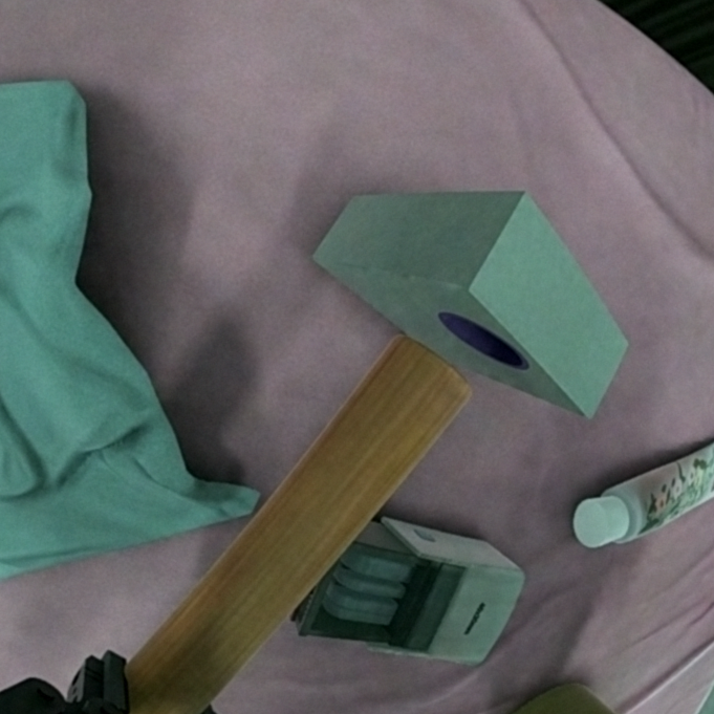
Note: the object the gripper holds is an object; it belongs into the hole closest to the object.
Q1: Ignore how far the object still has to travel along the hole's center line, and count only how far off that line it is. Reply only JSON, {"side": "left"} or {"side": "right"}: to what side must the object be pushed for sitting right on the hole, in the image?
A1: {"side": "right"}

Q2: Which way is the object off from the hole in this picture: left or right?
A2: left

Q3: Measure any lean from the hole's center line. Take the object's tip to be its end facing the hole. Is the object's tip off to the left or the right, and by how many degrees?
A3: The right, 6°

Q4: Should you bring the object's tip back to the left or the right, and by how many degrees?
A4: The left, 6°

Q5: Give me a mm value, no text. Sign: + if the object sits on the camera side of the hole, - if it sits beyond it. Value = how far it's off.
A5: 12.5
